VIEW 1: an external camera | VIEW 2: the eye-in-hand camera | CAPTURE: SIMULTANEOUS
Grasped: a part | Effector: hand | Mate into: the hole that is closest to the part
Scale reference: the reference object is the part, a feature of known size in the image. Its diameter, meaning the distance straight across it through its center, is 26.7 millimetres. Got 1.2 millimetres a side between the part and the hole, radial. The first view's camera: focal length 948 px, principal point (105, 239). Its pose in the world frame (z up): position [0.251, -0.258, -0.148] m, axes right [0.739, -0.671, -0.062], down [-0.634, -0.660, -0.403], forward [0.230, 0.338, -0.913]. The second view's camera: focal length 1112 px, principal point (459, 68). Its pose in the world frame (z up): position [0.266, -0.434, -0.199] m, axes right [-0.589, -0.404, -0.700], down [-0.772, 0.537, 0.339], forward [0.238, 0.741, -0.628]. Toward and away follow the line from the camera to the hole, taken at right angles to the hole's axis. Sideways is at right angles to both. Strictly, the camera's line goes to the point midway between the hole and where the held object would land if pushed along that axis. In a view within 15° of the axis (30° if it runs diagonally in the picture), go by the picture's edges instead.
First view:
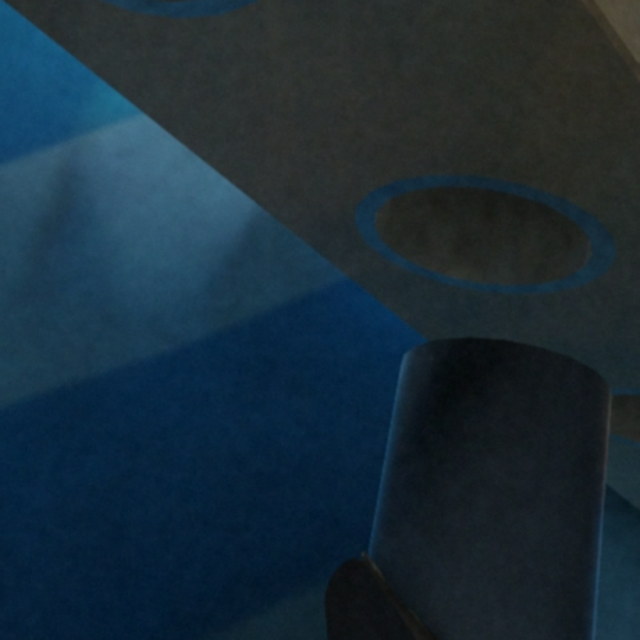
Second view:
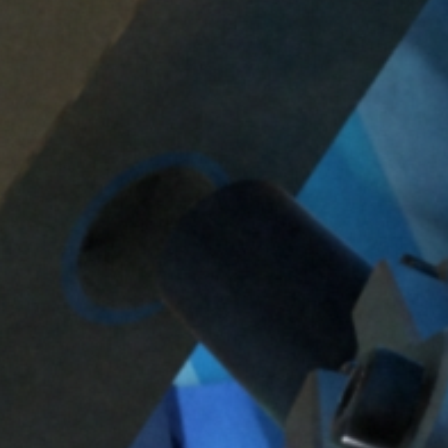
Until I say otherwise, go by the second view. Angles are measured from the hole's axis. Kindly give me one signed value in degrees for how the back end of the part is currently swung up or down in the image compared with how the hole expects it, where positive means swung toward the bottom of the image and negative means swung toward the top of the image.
+2°
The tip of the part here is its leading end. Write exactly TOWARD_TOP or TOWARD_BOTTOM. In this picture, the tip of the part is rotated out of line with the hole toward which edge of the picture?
TOWARD_TOP
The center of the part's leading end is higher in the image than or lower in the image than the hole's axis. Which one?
higher
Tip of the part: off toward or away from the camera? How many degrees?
Away, 3°
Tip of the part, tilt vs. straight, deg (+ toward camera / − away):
-3°
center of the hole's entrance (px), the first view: (478, 239)
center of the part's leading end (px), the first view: (501, 380)
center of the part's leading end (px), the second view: (228, 250)
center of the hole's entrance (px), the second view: (152, 239)
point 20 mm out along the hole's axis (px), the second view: (218, 297)
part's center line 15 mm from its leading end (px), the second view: (279, 298)
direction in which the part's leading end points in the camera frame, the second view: [-0.67, -0.41, 0.62]
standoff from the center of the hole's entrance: 18.4 mm
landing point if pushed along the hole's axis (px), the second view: (167, 198)
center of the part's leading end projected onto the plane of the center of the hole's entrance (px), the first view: (522, 263)
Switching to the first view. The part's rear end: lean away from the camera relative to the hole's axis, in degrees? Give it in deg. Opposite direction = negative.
-3
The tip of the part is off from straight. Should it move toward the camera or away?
toward
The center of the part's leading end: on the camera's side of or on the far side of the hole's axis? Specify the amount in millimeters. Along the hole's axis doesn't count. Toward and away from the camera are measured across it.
5.3 mm to the far side
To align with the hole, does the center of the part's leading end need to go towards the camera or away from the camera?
towards
